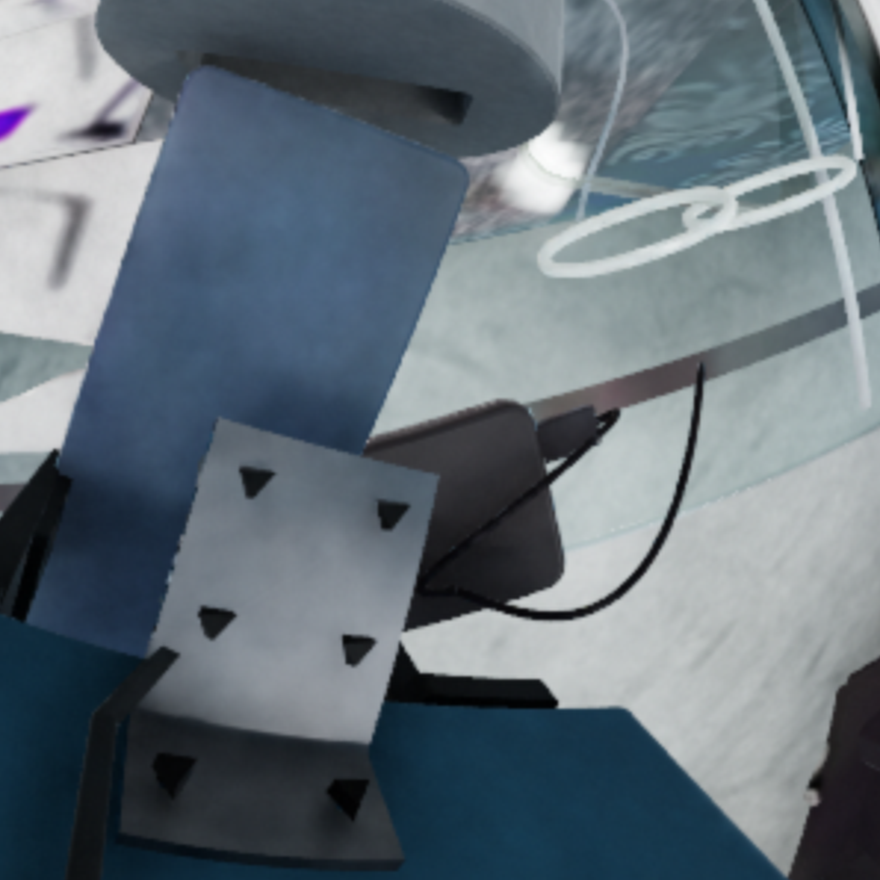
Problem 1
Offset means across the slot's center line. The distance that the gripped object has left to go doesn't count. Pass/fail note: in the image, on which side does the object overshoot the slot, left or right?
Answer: Right
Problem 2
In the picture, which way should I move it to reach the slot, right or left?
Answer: left
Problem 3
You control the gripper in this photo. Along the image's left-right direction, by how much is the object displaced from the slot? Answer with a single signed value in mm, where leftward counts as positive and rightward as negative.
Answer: -3 mm
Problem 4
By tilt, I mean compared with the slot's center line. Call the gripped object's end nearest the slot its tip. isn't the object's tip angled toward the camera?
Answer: yes
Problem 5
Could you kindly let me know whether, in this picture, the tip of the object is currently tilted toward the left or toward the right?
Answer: The tip is tilted toward the right.
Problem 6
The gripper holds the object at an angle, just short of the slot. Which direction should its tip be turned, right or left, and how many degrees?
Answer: Left, 9 degrees
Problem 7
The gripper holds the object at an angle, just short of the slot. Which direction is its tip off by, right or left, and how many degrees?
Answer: Right, 9 degrees
